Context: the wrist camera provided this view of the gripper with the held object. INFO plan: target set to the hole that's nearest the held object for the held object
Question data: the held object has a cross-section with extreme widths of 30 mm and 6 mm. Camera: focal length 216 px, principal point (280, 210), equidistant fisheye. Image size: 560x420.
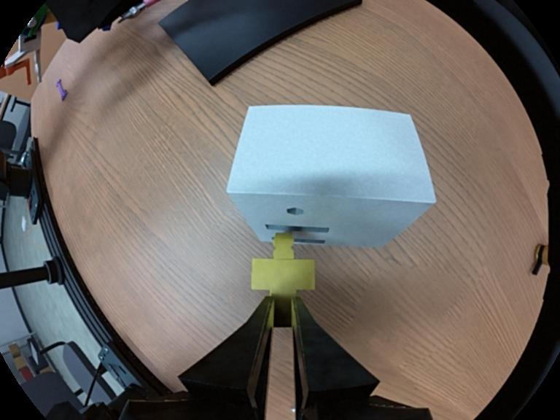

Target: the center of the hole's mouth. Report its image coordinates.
(297, 228)
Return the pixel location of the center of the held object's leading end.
(283, 233)
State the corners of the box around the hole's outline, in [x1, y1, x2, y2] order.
[264, 224, 329, 232]
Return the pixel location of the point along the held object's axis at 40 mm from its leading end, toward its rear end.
(282, 314)
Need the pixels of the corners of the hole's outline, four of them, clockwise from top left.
(264, 224), (329, 227), (327, 232), (267, 229)
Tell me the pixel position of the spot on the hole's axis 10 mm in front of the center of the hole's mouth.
(295, 248)
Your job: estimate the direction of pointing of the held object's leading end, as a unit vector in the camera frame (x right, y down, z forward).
[0.01, -0.94, 0.34]
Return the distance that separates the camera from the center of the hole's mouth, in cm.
10.9 cm
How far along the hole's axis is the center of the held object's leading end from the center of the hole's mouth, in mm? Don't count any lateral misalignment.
3 mm
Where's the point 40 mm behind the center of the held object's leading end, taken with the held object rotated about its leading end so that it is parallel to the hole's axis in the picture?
(274, 314)
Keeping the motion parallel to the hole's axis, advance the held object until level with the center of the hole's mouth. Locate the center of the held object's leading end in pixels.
(283, 227)
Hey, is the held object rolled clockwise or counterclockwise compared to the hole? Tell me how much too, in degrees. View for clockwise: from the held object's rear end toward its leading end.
Clockwise, 12 deg
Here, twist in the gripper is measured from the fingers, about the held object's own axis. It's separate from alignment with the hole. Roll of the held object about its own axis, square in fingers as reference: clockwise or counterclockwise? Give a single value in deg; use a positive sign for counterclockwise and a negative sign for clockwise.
-7
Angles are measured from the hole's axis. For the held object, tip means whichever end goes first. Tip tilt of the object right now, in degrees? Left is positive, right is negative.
+5°
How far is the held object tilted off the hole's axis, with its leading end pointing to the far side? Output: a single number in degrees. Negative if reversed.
-3
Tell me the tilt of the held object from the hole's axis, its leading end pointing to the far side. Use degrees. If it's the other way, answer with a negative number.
-3
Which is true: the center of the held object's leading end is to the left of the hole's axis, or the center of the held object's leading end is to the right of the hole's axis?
Left
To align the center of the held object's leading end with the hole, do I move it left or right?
Right
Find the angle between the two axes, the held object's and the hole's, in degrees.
6 deg
